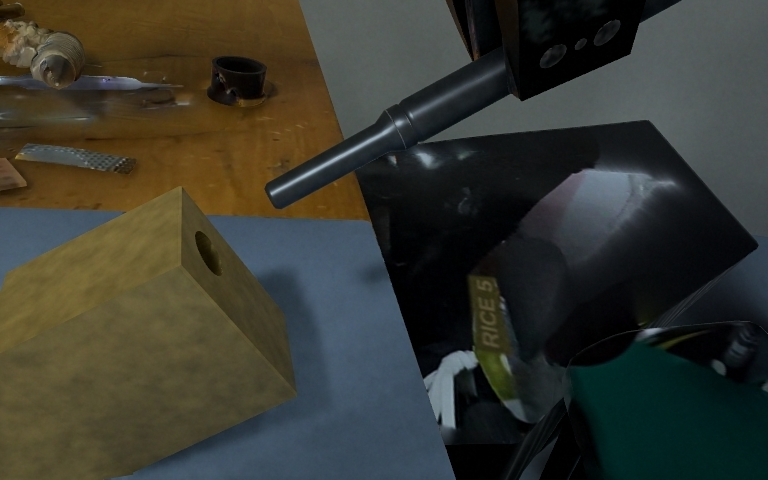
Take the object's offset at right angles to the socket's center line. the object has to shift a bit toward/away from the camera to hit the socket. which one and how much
toward, 1.9 mm
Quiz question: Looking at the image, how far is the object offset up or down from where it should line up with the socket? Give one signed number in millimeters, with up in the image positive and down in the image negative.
+4.9 mm
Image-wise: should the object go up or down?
Down
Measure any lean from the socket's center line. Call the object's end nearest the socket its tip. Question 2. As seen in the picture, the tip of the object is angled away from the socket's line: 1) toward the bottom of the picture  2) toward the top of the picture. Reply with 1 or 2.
1
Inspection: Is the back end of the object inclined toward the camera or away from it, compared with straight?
The back end is inclined 6° away from the camera.
